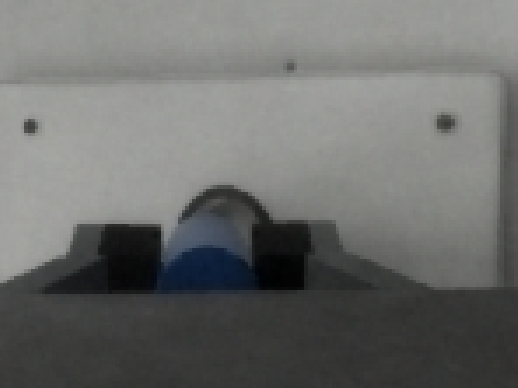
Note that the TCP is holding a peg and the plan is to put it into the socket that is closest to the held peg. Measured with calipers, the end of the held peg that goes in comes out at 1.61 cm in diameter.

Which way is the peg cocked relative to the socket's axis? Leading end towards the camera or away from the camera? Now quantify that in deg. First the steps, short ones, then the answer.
Leading end at (206, 253)
30 mm back along its center line: (206, 279)
If it were straight, that would be at (142, 262)
The difference has a component of 56.6 px towards the camera
At about 5.4 px/mm, that's 56.6 / 5.4 = 10.5 mm
Its tail end leans asin(10.5 / 30) = 20° that way, so its leading end points away from the camera
=> Away, 20°
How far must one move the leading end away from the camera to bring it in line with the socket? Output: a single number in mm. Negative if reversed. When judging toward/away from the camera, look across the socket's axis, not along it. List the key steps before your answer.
Leading end at (206, 253), socket at (224, 239)
Gap along the axis ≈ 9.7 mm
Pushed straight in, it lands at (223, 251)
Its miss has a component of 2.1 px away from the camera
Scale that way ≈ 4.53 px/mm
Offset = 2.1 / 4.53 = 0.5 mm
=> -0.5
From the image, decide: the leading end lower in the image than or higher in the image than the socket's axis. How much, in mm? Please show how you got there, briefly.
Leading end at (206, 253), socket at (224, 239)
Gap along the axis ≈ 9.7 mm
Pushed straight in, it lands at (223, 251)
Its miss has a component of 11.8 px down in the image
Scale that way ≈ 4.84 px/mm
Offset = 11.8 / 4.84 = 2.4 mm
=> Lower, 2.4 mm
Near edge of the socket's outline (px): (263, 234)
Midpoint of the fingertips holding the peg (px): (207, 258)
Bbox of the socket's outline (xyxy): [186, 198, 263, 281]
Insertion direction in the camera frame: [0.32, -0.06, 0.94]
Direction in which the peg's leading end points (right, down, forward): [-0.05, -0.15, 0.99]
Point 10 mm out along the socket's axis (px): (206, 241)
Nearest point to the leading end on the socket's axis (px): (207, 241)
